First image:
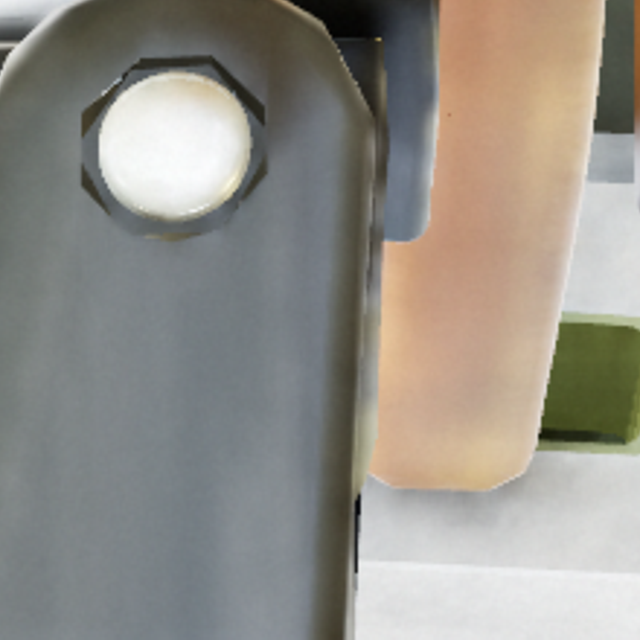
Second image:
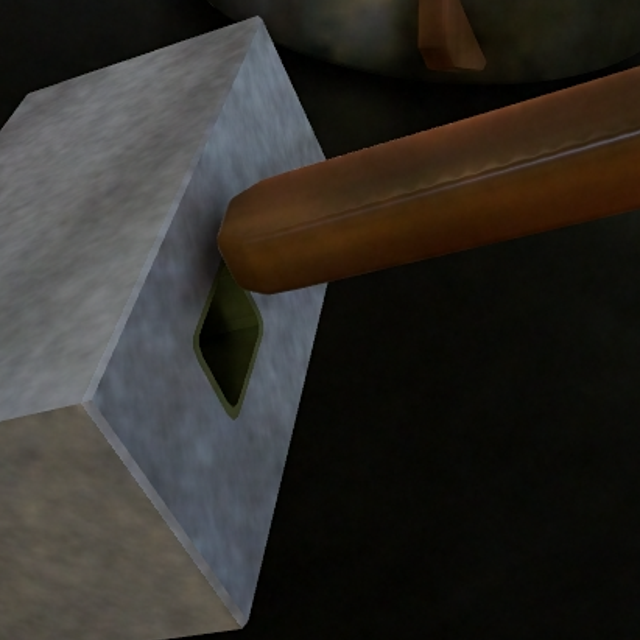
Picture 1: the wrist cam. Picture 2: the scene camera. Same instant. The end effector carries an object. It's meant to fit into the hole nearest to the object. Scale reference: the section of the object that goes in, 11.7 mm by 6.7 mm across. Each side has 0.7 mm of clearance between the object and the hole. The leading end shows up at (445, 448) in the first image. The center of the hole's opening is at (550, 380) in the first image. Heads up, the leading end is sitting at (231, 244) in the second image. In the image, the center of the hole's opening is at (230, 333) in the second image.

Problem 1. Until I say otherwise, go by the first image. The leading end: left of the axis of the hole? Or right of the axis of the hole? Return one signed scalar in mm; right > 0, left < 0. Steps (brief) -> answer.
Leading end at (445, 448), hole at (550, 380)
Gap along the axis ≈ 1.1 mm
Pushed straight in, it lands at (444, 454)
Its miss has a component of 96.2 px left
Scale that way ≈ 15.52 px/mm
Offset = 96.2 / 15.52 = 6.2 mm
Final answer: -6.2
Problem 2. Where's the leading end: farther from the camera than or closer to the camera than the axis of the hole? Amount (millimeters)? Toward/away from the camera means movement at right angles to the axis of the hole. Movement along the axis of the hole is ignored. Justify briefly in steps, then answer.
The first image: leading end at (445, 448), hole at (550, 380)
The second image: leading end at (231, 244), hole at (230, 333)
Let g be the gap along the axis, d the offset away from the first image's camera, and s the offset to the right in the first image
s ≈ -6.2 mm
In the first image it looks -5.1 mm out along the axis: 0.37 g + 0.93 d + 0.03 s = -5.1
In the second image it looks 2.0 mm out along the axis: 0.91 g + 0.21 d - 0.37 s = 2.0
Solving: g = 1.0 mm, d = -5.7 mm
Final answer: 5.7 mm closer
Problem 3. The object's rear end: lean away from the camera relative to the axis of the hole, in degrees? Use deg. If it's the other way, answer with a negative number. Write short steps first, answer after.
If it were straight, the object would be seen about 21° from end-on
It's seen about 21° from end-on
Its rear end leans 21 - 21 = 0°
Final answer: 0
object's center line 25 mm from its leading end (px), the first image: (459, 285)
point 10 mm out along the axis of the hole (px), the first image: (559, 319)
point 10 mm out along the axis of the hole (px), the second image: (330, 310)
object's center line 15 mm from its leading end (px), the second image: (382, 206)
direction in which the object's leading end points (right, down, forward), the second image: [-0.93, 0.20, 0.31]
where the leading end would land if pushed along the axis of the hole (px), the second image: (221, 247)
